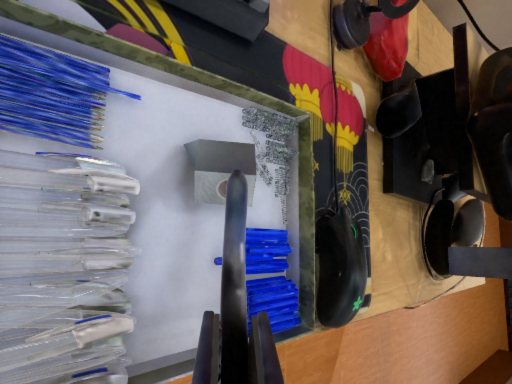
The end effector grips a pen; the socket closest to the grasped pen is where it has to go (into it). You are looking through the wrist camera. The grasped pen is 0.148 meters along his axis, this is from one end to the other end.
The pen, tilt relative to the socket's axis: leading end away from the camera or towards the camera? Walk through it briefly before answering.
If it were straight, the pen would be seen about 36° from end-on
It's seen about 45° from end-on
Its back end leans 45 - 36 = 9° away from the camera, so its leading end points towards the camera
So: towards
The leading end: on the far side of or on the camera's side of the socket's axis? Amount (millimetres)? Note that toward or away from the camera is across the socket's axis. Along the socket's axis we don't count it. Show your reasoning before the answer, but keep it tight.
Leading end at (237, 172), socket at (229, 189)
Gap along the axis ≈ 9.4 mm
Pushed straight in, it lands at (237, 163)
Its miss has a component of 25.8 px towards the camera
Scale that way ≈ 1.21 px/mm
Offset = 25.8 / 1.21 = 21.3 mm
So: camera's side, 21.3 mm
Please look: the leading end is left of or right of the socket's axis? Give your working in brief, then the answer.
Leading end at (237, 172), socket at (229, 189)
Gap along the axis ≈ 9.4 mm
Pushed straight in, it lands at (237, 163)
Its miss has a component of 7.0 px right
Scale that way ≈ 1.52 px/mm
Offset = 7.0 / 1.52 = 4.6 mm
So: right
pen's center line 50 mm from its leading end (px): (235, 239)
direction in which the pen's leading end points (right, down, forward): [-0.02, -0.74, 0.67]
